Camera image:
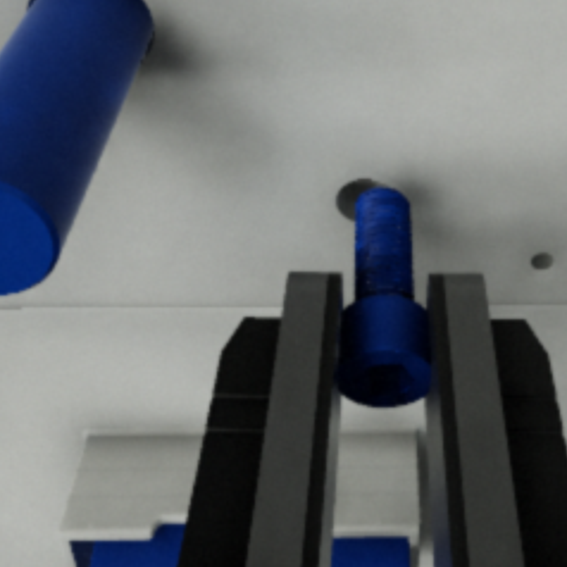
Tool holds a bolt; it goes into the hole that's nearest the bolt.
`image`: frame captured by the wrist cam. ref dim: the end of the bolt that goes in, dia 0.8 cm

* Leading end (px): [383, 204]
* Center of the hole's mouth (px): [365, 201]
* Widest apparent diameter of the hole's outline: 57 px
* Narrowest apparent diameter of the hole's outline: 43 px
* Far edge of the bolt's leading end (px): [382, 223]
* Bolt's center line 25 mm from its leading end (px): [384, 357]
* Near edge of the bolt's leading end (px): [383, 185]
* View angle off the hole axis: 42°
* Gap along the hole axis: 5.7 mm
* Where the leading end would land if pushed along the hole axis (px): [382, 179]

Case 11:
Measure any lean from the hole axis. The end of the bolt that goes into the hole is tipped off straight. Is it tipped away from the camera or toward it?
toward

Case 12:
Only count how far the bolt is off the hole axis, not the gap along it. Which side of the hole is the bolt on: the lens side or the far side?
the lens side
